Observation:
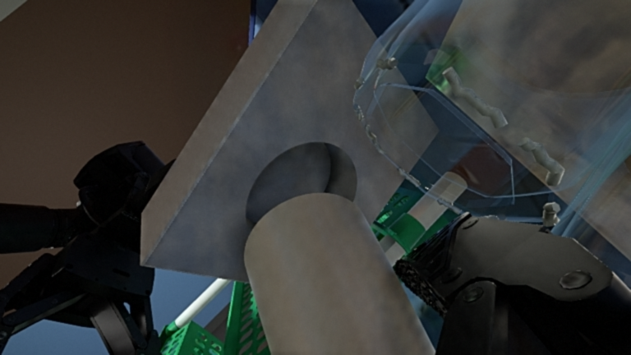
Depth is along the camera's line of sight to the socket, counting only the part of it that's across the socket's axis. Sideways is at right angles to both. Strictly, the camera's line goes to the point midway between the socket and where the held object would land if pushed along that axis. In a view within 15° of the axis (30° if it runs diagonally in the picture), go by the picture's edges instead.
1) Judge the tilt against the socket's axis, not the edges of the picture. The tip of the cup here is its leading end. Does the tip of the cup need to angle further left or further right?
Further left

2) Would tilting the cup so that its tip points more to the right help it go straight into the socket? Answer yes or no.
no

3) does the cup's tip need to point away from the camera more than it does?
no

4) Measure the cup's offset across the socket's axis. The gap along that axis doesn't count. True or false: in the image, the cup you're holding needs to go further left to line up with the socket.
False

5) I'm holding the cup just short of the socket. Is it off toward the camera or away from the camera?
It's off away from the camera.

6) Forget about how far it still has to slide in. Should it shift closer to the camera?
Yes

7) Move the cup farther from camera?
No
